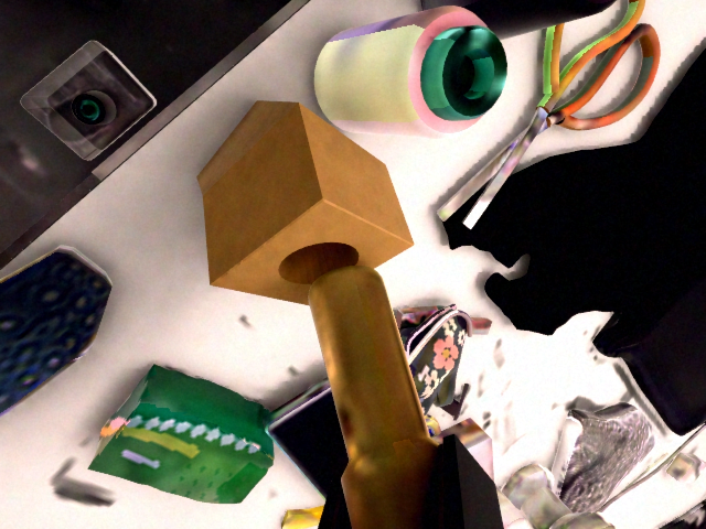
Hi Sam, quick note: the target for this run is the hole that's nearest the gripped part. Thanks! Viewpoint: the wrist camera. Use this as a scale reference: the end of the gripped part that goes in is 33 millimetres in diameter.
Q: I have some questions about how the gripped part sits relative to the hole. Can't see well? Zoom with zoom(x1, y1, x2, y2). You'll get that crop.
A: zoom(150, 89, 590, 529)
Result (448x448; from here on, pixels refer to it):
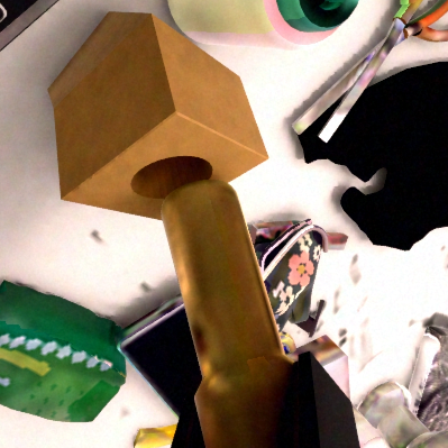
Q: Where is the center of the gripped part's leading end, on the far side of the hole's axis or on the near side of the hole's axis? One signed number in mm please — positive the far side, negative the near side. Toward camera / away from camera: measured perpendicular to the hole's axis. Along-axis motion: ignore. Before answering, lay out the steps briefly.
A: Leading end at (198,200), hole at (172,178)
Gap along the axis ≈ 9.0 mm
Pushed straight in, it lands at (193,182)
Its miss has a component of 8.3 px to the far side
Scale that way ≈ 1.09 px/mm
Offset = 8.3 / 1.09 = 7.6 mm
Final answer: 7.6
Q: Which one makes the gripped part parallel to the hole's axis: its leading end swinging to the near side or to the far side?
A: Near side
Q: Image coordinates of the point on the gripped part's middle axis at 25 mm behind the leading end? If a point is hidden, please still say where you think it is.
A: (212,254)
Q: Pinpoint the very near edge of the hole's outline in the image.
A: (166,158)
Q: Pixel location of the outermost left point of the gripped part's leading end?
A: (161,210)
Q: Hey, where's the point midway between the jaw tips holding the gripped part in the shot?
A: (265,399)
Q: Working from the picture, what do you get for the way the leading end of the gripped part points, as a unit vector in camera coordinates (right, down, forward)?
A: [-0.24, -0.81, 0.53]
